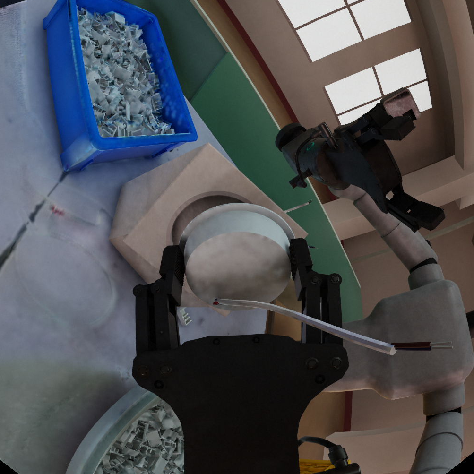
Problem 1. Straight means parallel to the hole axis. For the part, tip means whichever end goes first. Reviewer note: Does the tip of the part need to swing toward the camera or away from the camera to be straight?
The tip needs to swing 11° away from the camera.
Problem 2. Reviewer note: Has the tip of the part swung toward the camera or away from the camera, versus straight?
The tip has swung 11° toward the camera.
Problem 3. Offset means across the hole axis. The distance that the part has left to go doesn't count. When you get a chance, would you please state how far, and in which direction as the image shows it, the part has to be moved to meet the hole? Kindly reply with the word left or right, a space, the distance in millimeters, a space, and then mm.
left 11.1 mm
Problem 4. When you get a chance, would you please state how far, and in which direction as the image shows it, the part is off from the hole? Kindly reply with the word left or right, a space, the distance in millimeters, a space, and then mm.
right 11.1 mm
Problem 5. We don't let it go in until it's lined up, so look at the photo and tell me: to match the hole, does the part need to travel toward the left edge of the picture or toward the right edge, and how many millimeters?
Toward the left edge, 11.1 mm
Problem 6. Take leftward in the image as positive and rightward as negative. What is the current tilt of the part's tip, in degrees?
-7°
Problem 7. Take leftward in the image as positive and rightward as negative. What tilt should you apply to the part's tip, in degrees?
7°
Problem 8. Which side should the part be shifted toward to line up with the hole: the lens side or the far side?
the far side
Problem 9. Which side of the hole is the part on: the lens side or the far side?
the lens side
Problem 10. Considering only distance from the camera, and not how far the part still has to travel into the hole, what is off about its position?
It is too close to the camera
